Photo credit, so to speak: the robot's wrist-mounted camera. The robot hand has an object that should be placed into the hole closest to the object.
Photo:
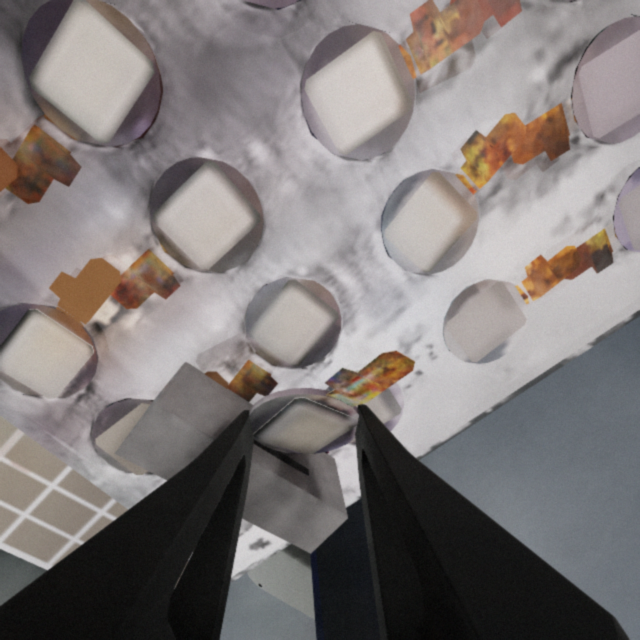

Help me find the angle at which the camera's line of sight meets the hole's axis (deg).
58
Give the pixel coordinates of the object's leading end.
[276, 447]
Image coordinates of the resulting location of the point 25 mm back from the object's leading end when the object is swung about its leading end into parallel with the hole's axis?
[316, 404]
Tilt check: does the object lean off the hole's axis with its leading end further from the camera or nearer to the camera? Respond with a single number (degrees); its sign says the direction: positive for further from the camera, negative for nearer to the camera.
24
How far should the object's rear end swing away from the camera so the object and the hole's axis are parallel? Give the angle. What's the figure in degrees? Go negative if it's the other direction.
24
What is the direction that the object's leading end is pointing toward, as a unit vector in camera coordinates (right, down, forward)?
[-0.58, 0.60, 0.55]
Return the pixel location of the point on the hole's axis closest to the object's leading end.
[276, 447]
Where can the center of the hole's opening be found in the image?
[273, 451]
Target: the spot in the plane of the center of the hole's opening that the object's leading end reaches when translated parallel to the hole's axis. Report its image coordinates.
[272, 451]
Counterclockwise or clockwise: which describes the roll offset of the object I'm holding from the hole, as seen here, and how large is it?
Counterclockwise, 11°.
